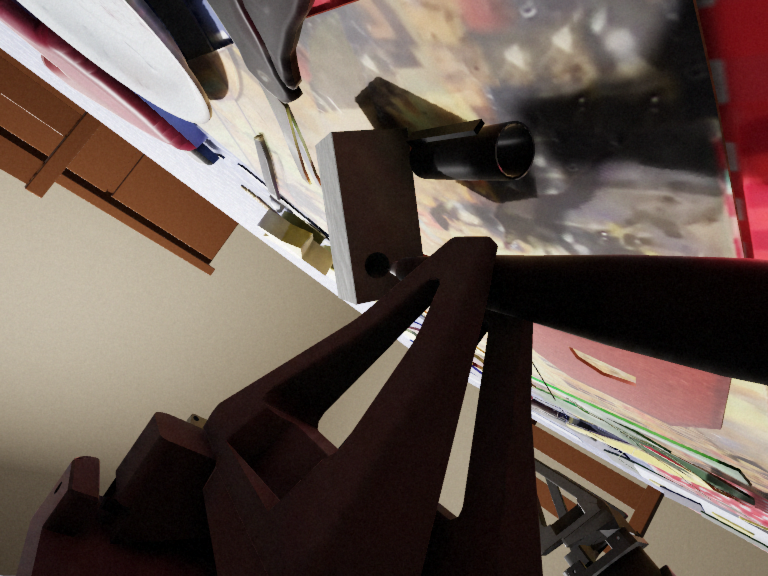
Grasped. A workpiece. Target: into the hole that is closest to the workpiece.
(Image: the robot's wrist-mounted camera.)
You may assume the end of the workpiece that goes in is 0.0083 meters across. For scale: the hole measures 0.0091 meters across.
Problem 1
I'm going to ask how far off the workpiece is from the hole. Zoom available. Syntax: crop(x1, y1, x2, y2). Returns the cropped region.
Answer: crop(320, 210, 420, 310)
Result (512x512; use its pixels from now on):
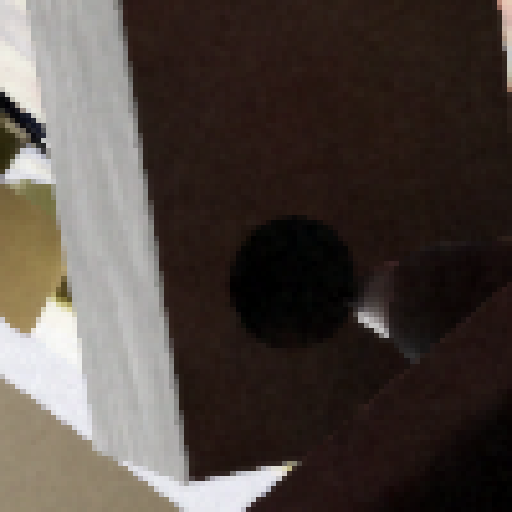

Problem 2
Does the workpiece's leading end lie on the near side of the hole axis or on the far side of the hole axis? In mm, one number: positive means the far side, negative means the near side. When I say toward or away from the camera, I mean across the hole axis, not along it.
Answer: 3.0

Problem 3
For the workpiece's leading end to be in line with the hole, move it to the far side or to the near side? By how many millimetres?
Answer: 3.0 mm to the near side

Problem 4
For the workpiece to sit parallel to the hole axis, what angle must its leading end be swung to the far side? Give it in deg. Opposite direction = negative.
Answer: 7

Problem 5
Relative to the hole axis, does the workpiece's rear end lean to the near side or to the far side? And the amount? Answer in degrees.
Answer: 7° to the far side

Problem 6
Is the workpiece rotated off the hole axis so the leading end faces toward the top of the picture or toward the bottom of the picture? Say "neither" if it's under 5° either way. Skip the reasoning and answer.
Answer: neither

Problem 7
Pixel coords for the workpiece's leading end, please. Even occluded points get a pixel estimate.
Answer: [346, 291]

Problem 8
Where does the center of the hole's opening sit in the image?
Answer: [294, 283]

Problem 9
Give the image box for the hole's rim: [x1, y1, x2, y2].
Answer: [230, 215, 356, 351]

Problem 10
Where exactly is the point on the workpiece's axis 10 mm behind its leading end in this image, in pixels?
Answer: [423, 302]

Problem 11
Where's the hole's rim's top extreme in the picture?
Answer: [301, 215]

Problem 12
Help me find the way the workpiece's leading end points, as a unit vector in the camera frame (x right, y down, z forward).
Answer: [-0.49, -0.11, 0.87]

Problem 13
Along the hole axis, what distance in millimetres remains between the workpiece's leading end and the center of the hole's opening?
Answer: 2.3 mm

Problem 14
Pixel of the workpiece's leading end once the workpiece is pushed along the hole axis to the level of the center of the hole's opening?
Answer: [333, 290]

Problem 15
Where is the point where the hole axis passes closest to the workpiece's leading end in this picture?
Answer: [306, 285]
